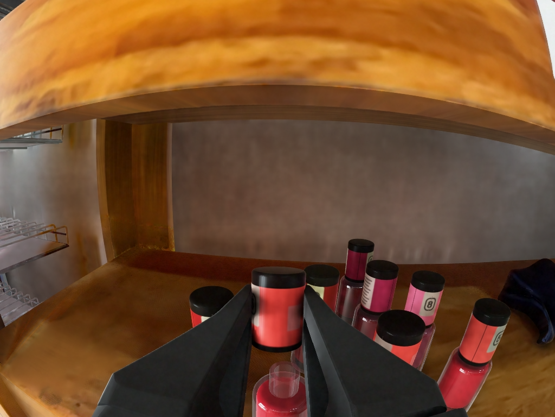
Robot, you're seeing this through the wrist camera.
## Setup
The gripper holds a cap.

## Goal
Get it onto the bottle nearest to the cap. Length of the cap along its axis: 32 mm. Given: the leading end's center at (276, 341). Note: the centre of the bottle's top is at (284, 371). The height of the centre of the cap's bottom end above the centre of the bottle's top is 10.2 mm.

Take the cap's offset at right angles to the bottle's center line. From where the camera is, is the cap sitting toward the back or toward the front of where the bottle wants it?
back
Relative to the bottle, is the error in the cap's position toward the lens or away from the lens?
Away from the lens
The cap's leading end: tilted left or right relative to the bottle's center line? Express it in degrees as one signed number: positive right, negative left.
+1
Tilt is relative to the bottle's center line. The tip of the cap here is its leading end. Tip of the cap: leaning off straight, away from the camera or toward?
Toward
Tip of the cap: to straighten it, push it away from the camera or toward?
Away
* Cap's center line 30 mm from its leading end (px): (278, 274)
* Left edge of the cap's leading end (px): (251, 340)
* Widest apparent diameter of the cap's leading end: 51 px
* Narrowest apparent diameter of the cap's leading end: 20 px
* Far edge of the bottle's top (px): (285, 360)
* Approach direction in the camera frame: [-0.03, 0.98, 0.19]
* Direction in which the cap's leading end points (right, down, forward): [-0.03, 1.00, -0.07]
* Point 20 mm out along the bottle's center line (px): (287, 335)
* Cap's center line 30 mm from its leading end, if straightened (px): (279, 280)
